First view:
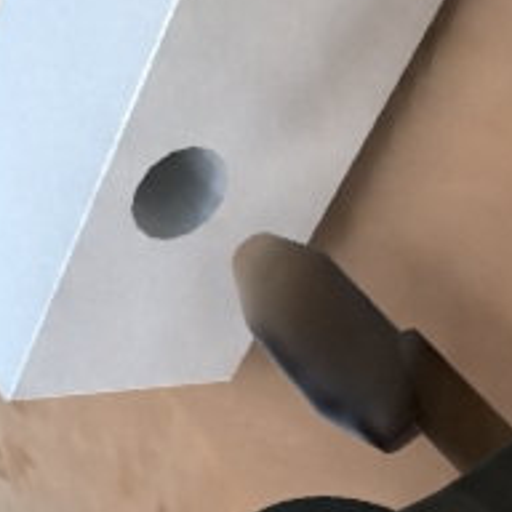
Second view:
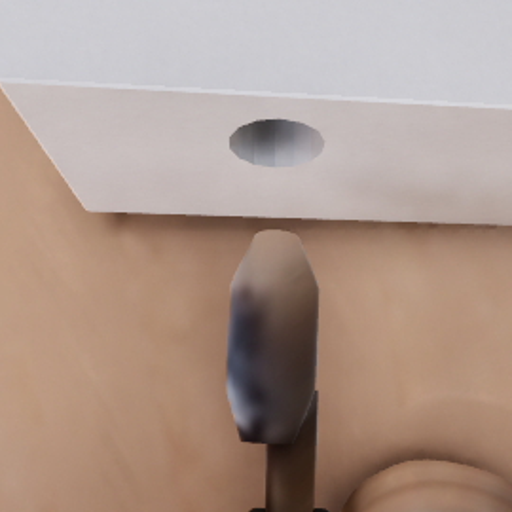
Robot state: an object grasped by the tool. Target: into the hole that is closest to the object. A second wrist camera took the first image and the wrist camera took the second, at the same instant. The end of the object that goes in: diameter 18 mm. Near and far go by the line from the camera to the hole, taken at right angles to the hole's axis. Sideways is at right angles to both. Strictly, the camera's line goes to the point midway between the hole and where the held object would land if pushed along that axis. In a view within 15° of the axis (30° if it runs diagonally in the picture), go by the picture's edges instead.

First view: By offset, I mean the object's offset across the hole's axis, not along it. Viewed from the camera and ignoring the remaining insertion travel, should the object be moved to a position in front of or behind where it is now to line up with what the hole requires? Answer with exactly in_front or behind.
in_front

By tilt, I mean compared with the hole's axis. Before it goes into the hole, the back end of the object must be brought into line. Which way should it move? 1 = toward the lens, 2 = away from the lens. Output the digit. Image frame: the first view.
1

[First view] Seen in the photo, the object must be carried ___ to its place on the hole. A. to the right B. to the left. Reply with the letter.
B

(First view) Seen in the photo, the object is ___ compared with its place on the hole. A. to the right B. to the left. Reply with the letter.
A
